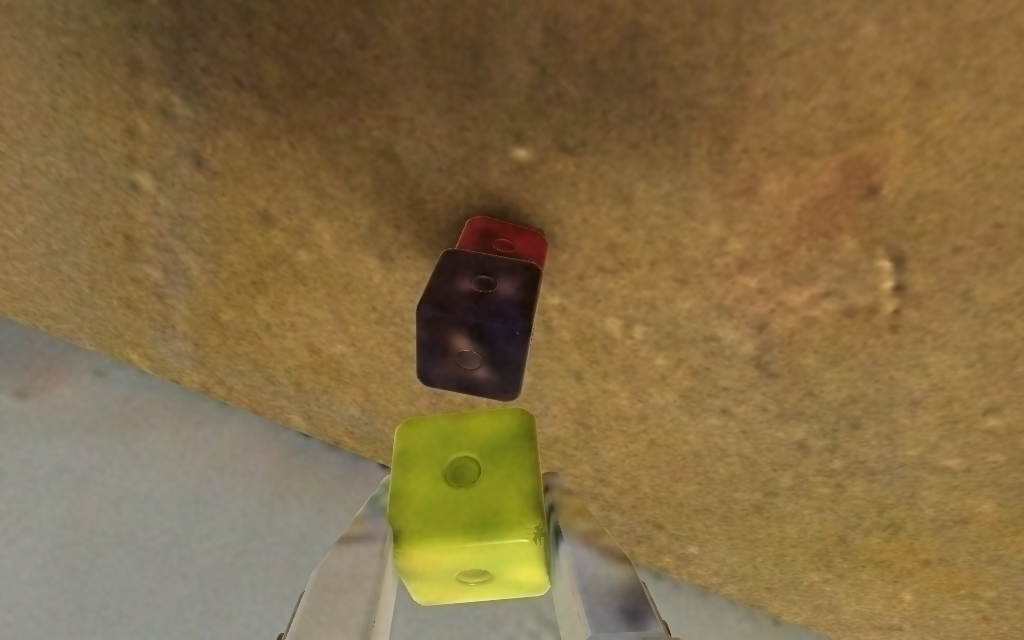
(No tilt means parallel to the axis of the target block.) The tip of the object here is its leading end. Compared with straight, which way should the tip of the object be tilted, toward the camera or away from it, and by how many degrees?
Away from the camera, 2°

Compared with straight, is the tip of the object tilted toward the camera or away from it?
The tip is tilted 2° toward the camera.

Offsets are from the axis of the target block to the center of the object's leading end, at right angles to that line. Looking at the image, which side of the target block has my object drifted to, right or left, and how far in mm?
Right, 8.1 mm

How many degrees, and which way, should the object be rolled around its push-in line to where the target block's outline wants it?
11° clockwise.

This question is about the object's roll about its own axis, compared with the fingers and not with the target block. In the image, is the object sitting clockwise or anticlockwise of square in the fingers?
anticlockwise

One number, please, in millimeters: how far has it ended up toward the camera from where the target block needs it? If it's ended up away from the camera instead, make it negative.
+1.9 mm

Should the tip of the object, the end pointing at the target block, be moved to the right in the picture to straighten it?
Yes

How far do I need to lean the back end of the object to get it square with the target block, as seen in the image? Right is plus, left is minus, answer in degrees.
-13°
